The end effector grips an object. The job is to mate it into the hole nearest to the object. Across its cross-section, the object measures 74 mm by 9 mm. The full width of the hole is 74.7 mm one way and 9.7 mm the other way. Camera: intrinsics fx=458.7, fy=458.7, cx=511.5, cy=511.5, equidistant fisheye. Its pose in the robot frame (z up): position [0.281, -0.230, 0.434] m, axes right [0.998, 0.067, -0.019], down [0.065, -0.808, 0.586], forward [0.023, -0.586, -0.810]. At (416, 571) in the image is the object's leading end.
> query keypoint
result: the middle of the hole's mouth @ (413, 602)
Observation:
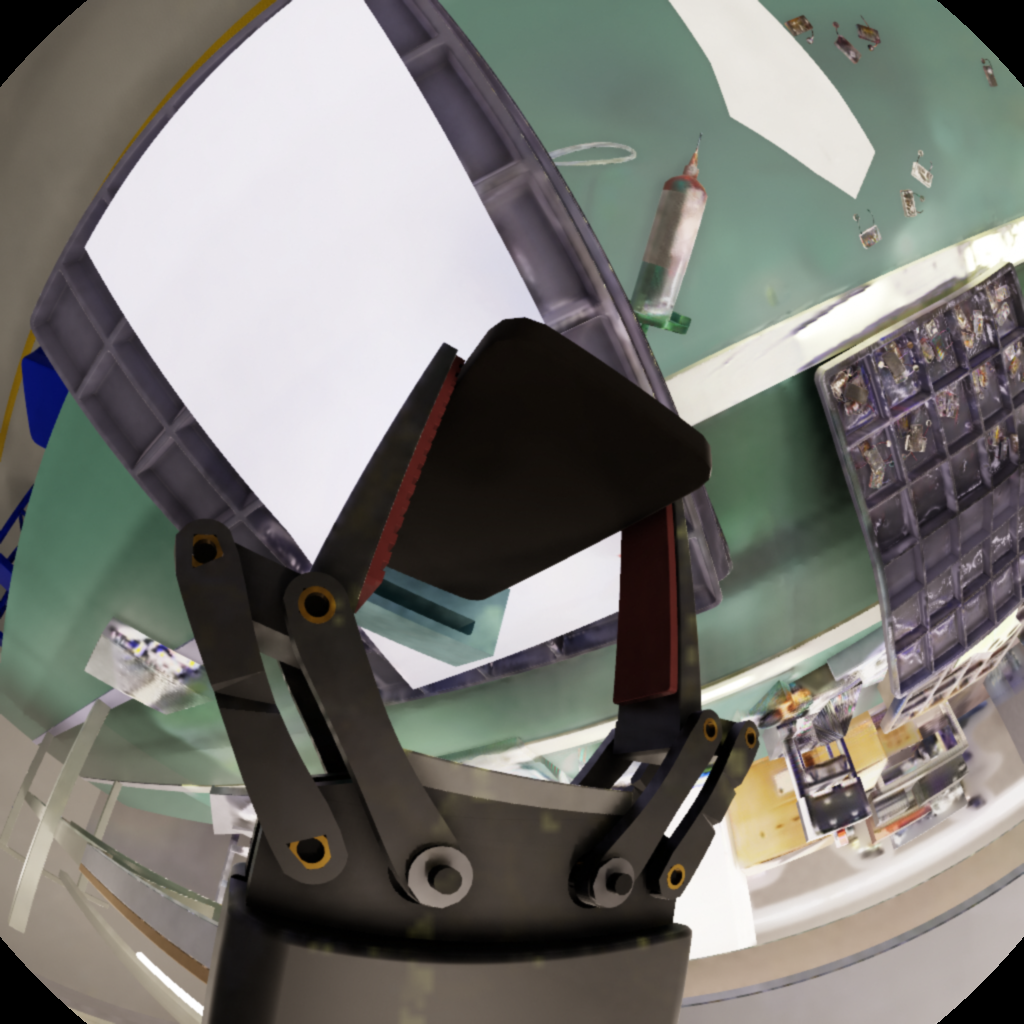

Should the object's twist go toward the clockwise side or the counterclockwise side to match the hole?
clockwise
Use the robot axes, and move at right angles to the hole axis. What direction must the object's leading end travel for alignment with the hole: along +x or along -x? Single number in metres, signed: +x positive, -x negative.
0.006
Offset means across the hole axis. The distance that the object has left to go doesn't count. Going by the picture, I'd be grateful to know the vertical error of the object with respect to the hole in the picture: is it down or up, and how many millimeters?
Up, 11 mm
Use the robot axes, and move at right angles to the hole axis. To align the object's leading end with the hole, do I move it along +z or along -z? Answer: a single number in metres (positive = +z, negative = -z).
0.008
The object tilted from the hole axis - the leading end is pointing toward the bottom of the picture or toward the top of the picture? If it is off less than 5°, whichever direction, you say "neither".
neither
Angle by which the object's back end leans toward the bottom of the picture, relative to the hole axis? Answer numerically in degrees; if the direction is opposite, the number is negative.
1
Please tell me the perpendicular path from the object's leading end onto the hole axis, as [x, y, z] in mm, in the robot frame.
[6.0, -7.2, 8.2]
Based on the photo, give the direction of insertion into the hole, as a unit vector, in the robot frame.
[-0.46, -0.81, -0.37]
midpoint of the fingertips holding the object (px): (557, 426)
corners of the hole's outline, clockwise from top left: (354, 565), (475, 621), (471, 636), (348, 580)
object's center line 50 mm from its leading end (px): (455, 538)
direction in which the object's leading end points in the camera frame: [-0.50, 0.38, 0.78]
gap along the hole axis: 0.019 m
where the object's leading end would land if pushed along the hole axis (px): (404, 581)
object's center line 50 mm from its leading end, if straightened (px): (455, 536)
